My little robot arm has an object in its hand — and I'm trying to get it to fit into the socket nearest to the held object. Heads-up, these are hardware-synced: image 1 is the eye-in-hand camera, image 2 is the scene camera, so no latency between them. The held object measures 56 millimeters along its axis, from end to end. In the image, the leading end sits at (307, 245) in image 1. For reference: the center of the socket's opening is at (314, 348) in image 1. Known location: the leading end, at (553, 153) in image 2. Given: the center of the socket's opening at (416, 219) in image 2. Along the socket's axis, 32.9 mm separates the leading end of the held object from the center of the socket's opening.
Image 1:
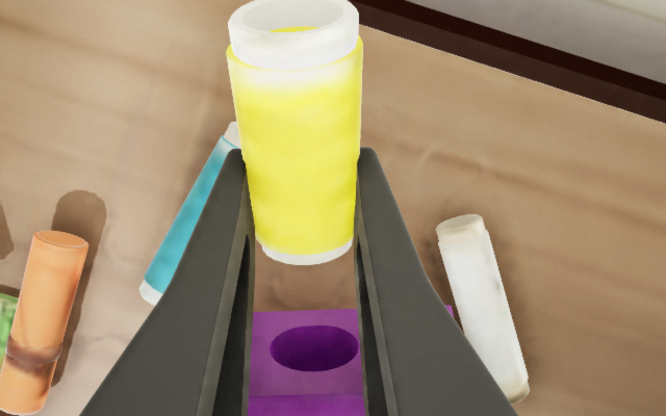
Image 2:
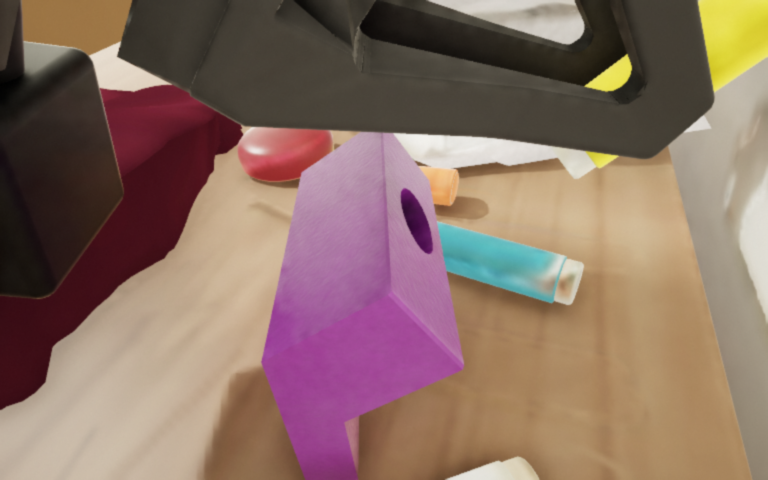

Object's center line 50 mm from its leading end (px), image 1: (290, 46)
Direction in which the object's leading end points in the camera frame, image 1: [0.01, 0.63, 0.77]
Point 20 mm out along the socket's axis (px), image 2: (492, 174)
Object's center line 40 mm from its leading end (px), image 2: (746, 15)
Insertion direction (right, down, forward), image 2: [-0.81, 0.47, 0.34]
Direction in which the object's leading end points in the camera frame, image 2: [-0.73, 0.55, 0.41]
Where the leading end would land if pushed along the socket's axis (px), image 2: (423, 228)
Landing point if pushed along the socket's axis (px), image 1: (314, 337)
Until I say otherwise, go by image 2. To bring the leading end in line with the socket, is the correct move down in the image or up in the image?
Up
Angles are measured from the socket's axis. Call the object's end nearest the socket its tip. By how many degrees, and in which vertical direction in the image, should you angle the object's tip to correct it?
6° up
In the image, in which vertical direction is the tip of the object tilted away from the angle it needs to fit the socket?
Down
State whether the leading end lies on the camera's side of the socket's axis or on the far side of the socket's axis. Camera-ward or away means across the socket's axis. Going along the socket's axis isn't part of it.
Far side
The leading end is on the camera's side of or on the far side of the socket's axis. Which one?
Far side
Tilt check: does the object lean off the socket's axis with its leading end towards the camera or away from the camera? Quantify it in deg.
Away, 5°
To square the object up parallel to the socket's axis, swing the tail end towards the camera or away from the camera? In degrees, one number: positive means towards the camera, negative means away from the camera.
-5
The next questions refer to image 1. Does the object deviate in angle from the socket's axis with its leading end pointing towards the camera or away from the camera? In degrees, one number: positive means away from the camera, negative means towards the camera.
+8
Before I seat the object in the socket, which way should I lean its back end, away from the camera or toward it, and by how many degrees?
Away from the camera, by 8 degrees.
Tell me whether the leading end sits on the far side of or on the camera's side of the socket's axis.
Far side
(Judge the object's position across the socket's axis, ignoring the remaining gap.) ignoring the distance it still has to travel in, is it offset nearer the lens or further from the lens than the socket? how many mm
further from the lens, 3.1 mm
